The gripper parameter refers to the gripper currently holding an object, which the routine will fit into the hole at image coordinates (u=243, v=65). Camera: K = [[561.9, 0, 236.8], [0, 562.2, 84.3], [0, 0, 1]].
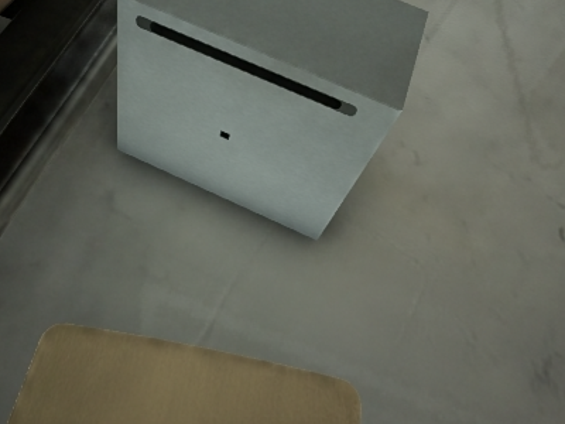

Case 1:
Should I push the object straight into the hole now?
Not yet. Swing the object's tail end 13° left and 4° closer to the camera, pivoting on its leading end. Turn it 9° clockwise, as seen from its tail end. Shift the object 19.8 mm left and 12.6 mm farther from the camera. Then guide it straight in.
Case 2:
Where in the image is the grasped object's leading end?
(200, 346)
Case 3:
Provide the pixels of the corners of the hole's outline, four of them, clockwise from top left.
(150, 20), (343, 101), (338, 110), (149, 30)
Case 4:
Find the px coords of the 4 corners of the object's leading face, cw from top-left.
(58, 317), (348, 374), (346, 377), (62, 321)
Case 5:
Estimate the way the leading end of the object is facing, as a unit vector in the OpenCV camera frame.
[0.18, -0.80, 0.57]
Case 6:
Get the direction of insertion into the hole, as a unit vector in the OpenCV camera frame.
[0.38, -0.68, 0.63]
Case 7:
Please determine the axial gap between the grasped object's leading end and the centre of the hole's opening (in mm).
78.5
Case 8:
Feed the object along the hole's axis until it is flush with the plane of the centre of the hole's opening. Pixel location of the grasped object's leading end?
(319, 69)
